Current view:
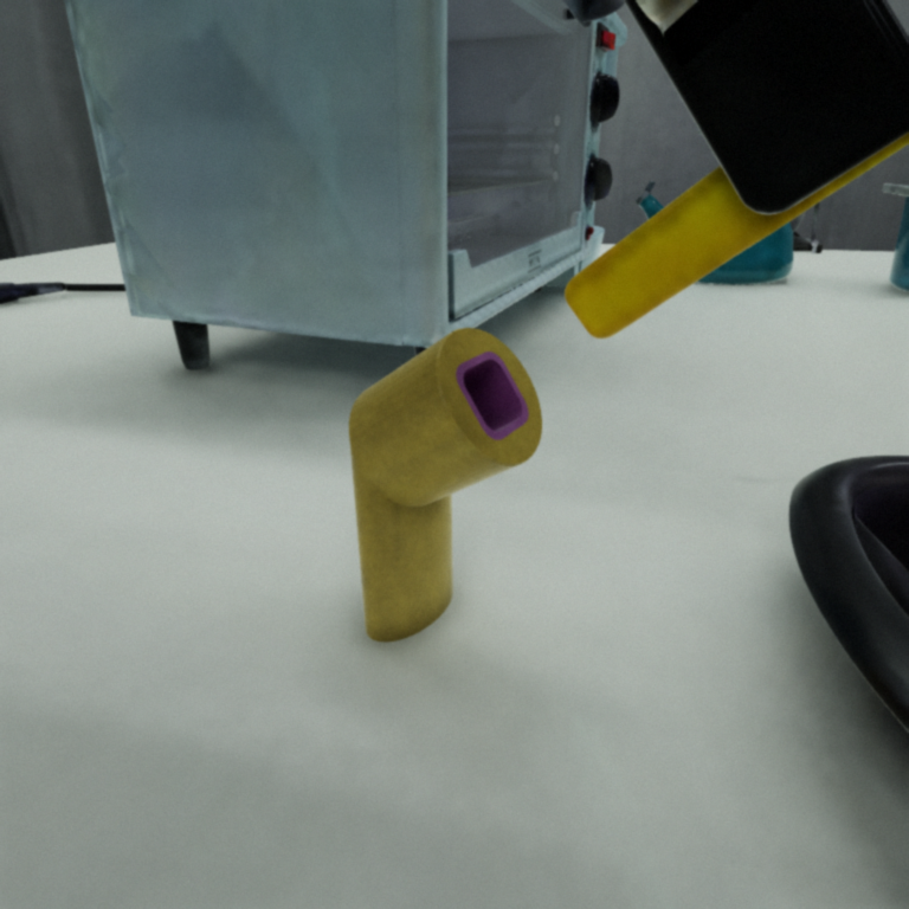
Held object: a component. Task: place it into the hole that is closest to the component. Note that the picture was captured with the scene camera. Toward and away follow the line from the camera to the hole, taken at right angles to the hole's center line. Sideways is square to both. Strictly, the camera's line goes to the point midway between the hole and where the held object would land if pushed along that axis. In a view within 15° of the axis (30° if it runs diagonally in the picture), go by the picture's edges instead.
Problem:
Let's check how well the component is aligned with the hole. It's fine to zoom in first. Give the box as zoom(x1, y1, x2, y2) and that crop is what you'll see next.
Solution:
zoom(260, 90, 760, 590)
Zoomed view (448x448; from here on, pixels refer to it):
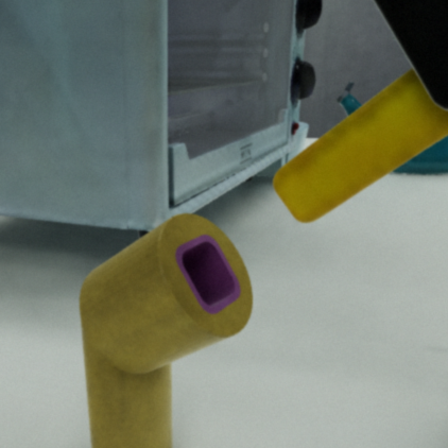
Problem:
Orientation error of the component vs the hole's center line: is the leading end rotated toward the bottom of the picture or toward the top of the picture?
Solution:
down
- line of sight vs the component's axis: 66 degrees
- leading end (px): (290, 198)
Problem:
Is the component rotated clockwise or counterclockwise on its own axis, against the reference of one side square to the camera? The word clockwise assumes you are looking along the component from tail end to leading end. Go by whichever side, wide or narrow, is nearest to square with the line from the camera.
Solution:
counterclockwise
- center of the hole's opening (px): (209, 273)
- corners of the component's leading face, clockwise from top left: (264, 183), (283, 168), (314, 212), (298, 231)
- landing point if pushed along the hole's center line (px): (197, 253)
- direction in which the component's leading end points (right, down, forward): [-0.65, 0.40, 0.65]
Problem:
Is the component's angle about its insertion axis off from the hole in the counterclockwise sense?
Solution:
Yes.
